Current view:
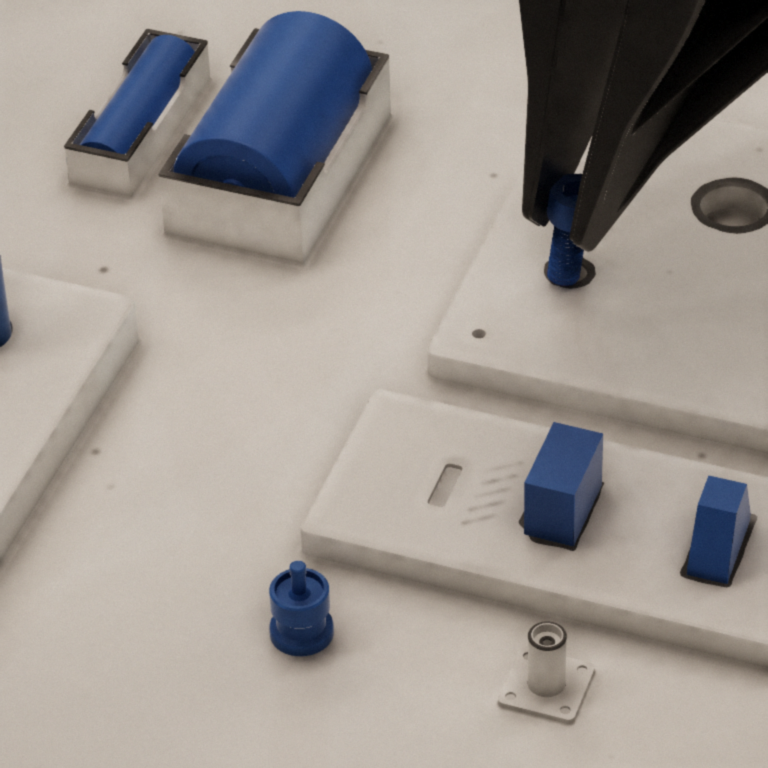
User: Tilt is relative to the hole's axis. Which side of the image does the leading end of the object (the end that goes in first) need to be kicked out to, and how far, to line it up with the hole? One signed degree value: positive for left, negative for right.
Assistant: -6°

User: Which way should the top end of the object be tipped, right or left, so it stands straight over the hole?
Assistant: It should be tipped left.

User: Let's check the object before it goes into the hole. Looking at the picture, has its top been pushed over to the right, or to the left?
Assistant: Right

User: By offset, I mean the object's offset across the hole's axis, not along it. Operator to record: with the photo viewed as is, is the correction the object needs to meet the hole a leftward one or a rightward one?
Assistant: Rightward

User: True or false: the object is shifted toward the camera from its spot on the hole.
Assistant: True

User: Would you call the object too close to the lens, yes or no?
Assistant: Yes

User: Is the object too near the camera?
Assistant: Yes

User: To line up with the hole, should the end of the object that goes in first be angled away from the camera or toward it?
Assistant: toward

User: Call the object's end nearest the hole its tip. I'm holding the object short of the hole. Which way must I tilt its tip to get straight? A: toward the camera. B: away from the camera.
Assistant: A

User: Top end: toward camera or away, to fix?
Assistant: away
